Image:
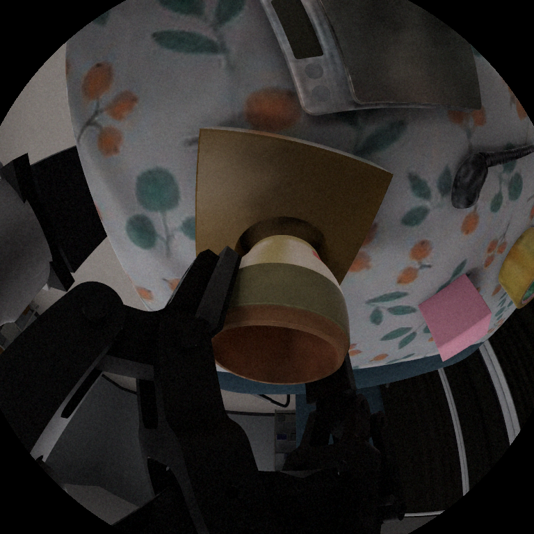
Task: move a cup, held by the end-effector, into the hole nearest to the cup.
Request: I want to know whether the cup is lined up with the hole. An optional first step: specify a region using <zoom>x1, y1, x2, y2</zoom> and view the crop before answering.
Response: <zoom>160, 140, 400, 380</zoom>
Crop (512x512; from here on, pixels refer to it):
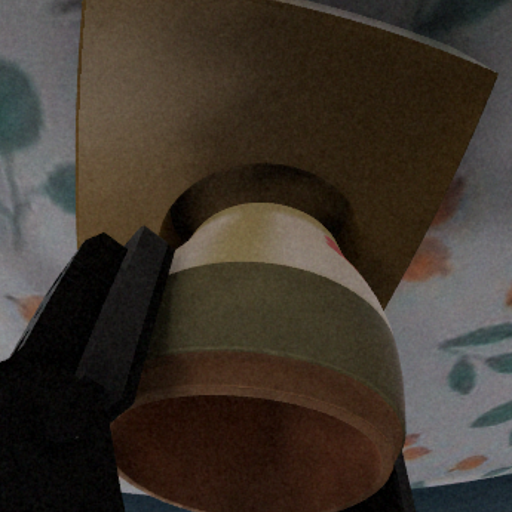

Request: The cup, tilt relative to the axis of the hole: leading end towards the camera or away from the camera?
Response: away

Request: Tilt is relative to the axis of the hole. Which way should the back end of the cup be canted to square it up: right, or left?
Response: It should be canted right.

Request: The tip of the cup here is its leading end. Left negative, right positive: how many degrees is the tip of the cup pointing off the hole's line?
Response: 5°

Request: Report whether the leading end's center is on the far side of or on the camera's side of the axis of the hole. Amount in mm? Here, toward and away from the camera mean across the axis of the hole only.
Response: 1 mm to the camera's side
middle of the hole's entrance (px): (261, 256)
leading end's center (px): (263, 269)
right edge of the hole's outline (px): (362, 252)
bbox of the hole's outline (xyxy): [157, 163, 363, 326]
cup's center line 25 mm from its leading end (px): (256, 342)
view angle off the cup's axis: 39°
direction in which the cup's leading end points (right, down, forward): [0.12, -0.62, 0.77]
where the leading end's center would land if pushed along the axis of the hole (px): (262, 252)
